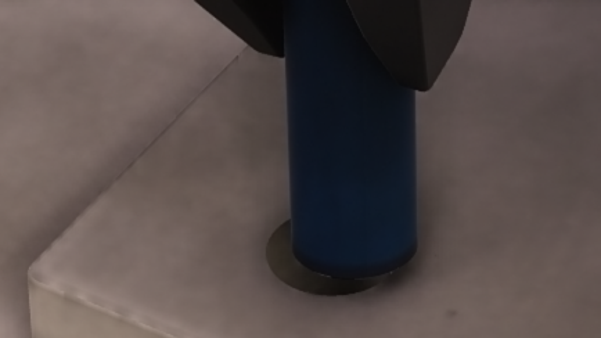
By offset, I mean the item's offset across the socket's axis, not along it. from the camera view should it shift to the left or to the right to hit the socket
to the left
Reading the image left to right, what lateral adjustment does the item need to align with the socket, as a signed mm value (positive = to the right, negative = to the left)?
-3 mm
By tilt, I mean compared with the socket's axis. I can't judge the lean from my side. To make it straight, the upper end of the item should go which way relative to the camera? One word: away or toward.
toward
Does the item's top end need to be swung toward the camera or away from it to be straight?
The top end needs to be swung toward the camera.
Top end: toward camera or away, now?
away
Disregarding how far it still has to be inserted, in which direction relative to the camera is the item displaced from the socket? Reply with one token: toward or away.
toward
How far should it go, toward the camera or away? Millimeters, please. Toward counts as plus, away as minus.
-2 mm
